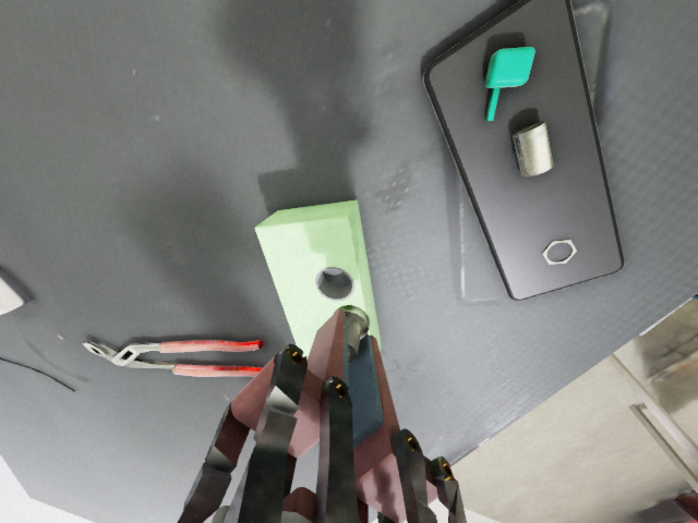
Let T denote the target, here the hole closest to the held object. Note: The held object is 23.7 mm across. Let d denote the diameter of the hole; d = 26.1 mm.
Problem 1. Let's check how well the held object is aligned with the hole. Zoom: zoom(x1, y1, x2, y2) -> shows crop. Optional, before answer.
zoom(310, 230, 440, 360)
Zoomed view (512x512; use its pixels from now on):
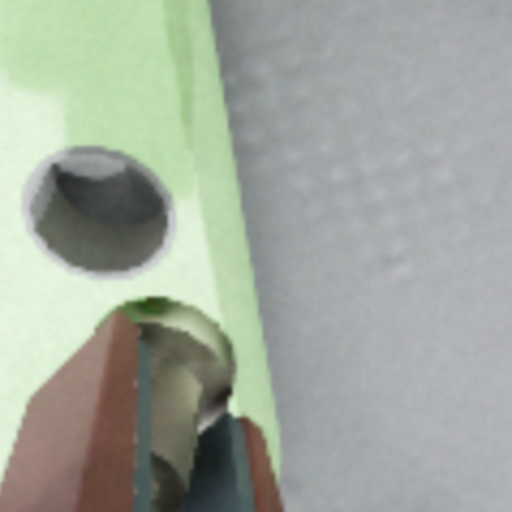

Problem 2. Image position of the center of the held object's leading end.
[163, 356]

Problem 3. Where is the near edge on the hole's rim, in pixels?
[115, 157]

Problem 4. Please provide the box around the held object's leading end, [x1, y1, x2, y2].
[92, 297, 236, 412]

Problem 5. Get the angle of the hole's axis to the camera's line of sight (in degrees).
35.6°

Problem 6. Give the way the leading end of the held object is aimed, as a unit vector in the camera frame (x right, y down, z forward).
[0.19, -0.46, 0.87]

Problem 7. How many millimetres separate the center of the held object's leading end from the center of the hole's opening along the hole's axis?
29 mm

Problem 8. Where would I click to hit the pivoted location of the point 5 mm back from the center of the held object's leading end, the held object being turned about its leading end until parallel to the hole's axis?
[158, 377]

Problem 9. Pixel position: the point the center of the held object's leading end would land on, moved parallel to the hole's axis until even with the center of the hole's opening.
[188, 254]

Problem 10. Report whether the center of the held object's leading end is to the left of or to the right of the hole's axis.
Right

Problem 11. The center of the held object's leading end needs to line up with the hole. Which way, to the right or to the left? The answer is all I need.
Left

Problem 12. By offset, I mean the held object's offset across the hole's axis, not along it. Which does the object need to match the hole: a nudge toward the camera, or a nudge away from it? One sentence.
It needs a nudge toward the camera.

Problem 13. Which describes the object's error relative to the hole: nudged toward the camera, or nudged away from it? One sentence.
It's nudged away from the camera.

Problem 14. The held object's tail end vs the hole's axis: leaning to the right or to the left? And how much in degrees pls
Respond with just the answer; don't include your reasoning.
Left, 1.2°
